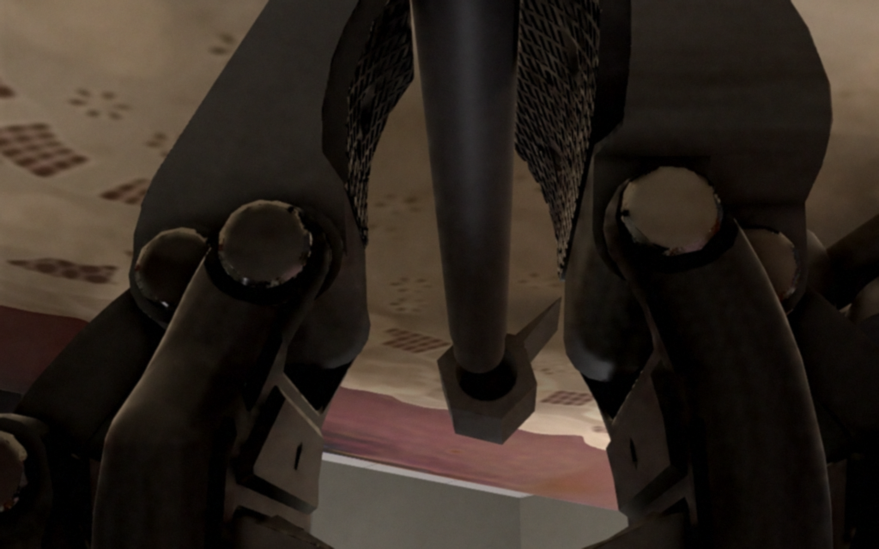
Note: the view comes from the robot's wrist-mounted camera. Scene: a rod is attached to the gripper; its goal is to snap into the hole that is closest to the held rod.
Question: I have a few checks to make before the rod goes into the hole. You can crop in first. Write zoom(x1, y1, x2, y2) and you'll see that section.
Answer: zoom(370, 240, 570, 440)
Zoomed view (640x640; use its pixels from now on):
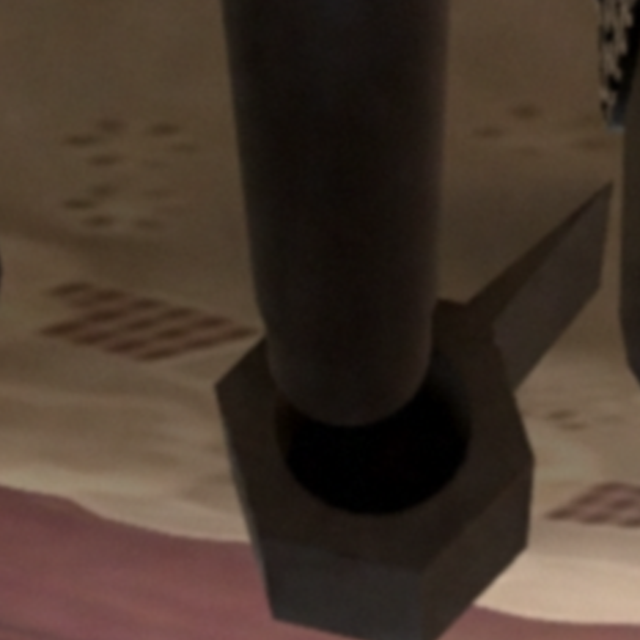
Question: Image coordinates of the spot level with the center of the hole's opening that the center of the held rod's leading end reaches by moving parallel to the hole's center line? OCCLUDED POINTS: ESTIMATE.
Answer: (351, 389)
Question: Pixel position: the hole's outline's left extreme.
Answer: (273, 425)
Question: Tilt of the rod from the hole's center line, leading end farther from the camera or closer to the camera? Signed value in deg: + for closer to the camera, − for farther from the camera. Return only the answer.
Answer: -1
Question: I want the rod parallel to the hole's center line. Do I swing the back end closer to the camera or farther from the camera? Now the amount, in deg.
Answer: 1° farther
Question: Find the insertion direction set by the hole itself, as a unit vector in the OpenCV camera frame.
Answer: [0.06, 0.39, 0.92]
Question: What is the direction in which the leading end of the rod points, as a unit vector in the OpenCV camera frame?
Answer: [0.05, 0.38, 0.92]
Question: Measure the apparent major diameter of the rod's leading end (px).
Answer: 163
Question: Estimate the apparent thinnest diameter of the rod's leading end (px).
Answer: 154
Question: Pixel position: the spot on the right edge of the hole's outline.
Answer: (472, 412)
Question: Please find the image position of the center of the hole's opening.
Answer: (373, 418)
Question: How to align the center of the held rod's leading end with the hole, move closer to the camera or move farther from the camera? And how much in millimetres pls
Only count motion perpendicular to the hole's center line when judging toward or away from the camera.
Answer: 2.6 mm closer
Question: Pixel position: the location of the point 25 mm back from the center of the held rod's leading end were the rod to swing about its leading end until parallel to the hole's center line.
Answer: (339, 236)
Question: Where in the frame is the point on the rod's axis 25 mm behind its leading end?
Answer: (344, 241)
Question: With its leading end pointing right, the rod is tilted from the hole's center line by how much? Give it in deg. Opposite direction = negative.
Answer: -1
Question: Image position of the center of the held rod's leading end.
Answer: (348, 350)
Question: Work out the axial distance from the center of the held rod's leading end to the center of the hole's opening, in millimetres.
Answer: 9.7
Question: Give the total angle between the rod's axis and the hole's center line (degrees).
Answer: 1
